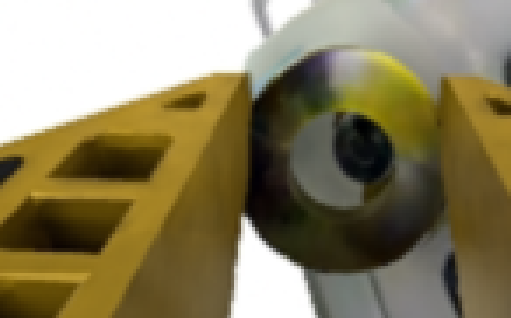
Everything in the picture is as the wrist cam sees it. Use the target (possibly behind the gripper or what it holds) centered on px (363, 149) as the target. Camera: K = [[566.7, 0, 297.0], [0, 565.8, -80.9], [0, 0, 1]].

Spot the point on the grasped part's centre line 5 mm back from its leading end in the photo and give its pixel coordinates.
(340, 165)

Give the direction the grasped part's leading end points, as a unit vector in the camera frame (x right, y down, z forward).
[0.09, 0.01, 1.00]

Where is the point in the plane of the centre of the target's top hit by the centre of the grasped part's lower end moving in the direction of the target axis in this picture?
(343, 147)

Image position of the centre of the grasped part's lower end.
(340, 152)

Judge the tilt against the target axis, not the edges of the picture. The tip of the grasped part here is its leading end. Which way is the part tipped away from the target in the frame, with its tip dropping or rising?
rising

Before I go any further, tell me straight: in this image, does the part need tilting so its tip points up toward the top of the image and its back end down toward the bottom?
No

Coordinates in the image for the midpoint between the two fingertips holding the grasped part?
(344, 100)

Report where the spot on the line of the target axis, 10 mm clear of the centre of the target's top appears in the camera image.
(360, 161)
